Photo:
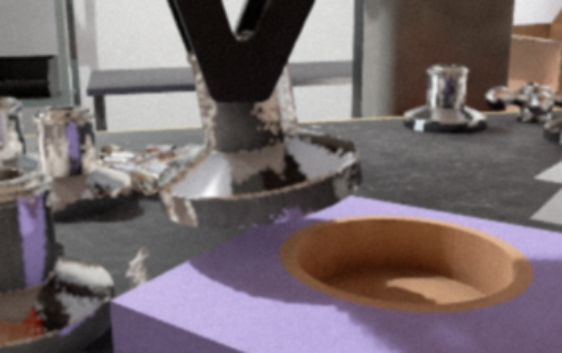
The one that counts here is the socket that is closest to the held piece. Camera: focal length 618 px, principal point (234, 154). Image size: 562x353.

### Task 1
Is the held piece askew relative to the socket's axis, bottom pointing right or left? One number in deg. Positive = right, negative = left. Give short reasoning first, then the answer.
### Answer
Bottom at (260, 188)
30 mm back along its center line: (243, 83)
If it were straight, that would be at (259, 81)
The difference has a component of 15.5 px left
At about 3.67 px/mm, that's 15.5 / 3.67 = 4.2 mm
Its upper end leans asin(4.2 / 30) = 8° that way, so its bottom points right
Answer: 8
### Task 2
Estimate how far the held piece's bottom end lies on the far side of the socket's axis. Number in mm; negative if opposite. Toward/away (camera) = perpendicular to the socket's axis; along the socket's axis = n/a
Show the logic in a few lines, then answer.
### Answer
Bottom at (260, 188), socket at (400, 254)
Gap along the axis ≈ 15.9 mm
Pushed straight in, it lands at (261, 241)
Its miss has a component of 8.0 px farther from the camera
Scale that way ≈ 1.35 px/mm
Offset = 8.0 / 1.35 = 5.9 mm
Answer: 5.9
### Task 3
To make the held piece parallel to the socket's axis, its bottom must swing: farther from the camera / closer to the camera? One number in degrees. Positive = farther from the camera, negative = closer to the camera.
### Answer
-3
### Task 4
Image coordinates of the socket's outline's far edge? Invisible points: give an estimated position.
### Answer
(390, 218)
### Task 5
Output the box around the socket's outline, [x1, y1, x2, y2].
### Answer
[293, 219, 516, 303]
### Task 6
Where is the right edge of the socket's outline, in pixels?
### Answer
(512, 258)
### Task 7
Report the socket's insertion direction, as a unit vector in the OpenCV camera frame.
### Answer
[0.02, 0.97, 0.23]
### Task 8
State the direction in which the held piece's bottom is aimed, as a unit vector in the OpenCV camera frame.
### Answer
[0.17, 0.95, 0.26]
